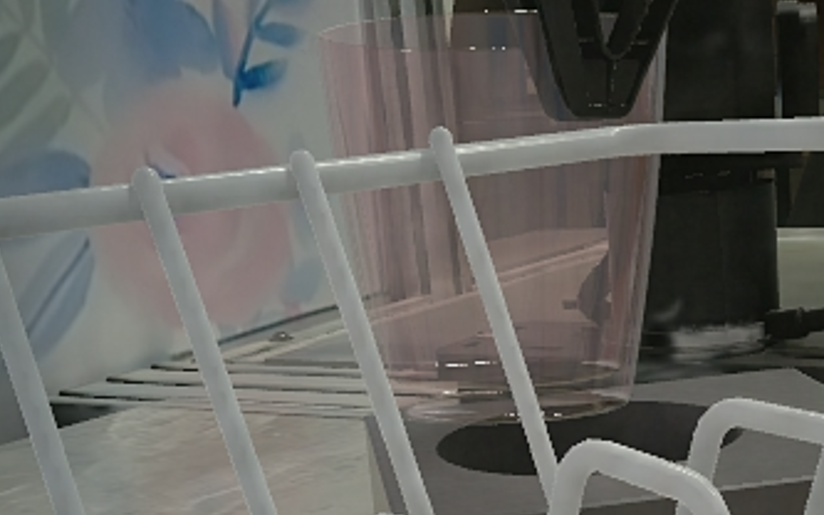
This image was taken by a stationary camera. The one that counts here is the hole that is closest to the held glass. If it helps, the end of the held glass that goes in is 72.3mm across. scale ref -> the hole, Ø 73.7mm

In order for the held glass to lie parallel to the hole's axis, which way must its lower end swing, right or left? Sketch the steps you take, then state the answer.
Lower end at (509, 407)
50 mm back along its center line: (500, 204)
If it were straight, that would be at (491, 205)
The difference has a component of 7.9 px right
At about 4.12 px/mm, that's 7.9 / 4.12 = 1.9 mm
Its tail end leans asin(1.9 / 50) = 2° that way, so its lower end points left
Answer: Right
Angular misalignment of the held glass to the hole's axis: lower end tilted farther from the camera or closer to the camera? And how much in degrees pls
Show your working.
If it were straight, the held glass would be seen about 78° from end-on
It's seen about 83° from end-on
Its tail end leans 83 - 78 = 5° farther from the camera, so its lower end points closer to the camera
Answer: Closer, 5°
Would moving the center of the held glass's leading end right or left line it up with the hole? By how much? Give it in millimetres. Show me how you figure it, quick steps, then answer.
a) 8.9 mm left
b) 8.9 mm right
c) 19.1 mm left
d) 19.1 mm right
Lower end at (509, 407), hole at (589, 435)
Gap along the axis ≈ 4.5 mm
Pushed straight in, it lands at (510, 425)
Its miss has a component of 78.1 px left
Scale that way ≈ 4.09 px/mm
Offset = 78.1 / 4.09 = 19.1 mm
Answer: d
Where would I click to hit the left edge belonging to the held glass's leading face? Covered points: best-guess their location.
(386, 412)
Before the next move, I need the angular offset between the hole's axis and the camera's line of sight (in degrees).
77°
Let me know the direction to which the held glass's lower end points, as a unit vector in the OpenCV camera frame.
[0.04, 0.99, 0.16]
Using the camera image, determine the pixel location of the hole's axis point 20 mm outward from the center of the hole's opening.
(583, 352)
